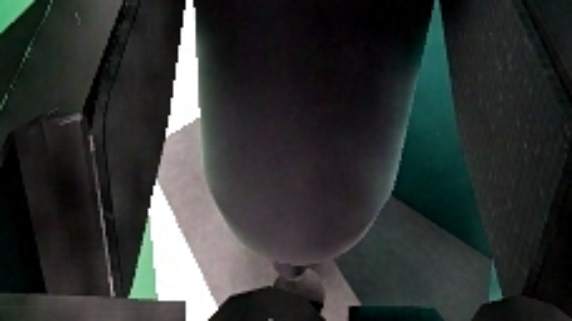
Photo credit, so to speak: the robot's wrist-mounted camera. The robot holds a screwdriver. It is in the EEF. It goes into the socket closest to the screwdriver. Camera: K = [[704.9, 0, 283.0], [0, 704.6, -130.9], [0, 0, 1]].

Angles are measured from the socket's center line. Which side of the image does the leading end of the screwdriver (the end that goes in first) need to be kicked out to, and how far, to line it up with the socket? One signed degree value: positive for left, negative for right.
-11°

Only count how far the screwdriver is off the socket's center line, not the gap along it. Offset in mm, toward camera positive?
-6.7 mm

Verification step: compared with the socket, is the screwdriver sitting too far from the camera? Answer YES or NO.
YES

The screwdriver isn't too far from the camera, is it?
Yes, it is.
